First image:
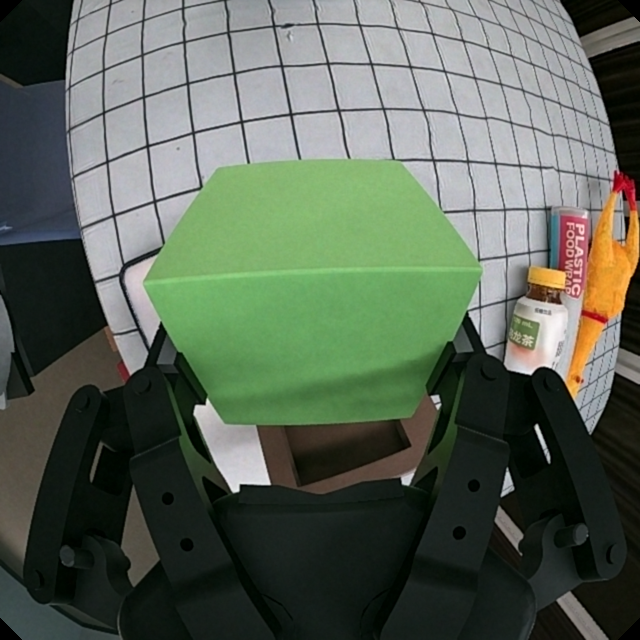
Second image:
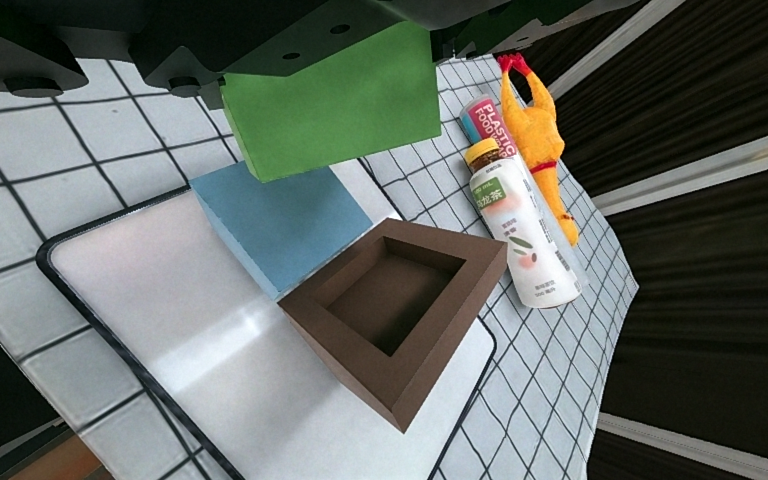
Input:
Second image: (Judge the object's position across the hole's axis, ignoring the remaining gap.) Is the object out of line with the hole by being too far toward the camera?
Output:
No
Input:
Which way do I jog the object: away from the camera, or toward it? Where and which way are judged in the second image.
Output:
toward
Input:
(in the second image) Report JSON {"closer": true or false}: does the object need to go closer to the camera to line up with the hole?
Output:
{"closer": true}
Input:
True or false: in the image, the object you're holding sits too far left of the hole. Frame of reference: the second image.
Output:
True
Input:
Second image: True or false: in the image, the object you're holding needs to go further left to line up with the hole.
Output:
False
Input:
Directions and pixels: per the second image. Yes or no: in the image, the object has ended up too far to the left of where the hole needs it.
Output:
Yes
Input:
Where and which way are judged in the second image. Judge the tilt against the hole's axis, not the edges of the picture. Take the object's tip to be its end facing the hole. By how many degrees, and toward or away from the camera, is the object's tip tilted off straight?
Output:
7 degrees, toward the camera.
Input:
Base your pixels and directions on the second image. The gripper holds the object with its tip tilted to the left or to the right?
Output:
The tip is tilted to the left.
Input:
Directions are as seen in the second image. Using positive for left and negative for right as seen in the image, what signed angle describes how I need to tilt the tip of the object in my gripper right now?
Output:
-4°
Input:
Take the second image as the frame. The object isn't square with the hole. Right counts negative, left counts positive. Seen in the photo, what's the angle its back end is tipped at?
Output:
-4°
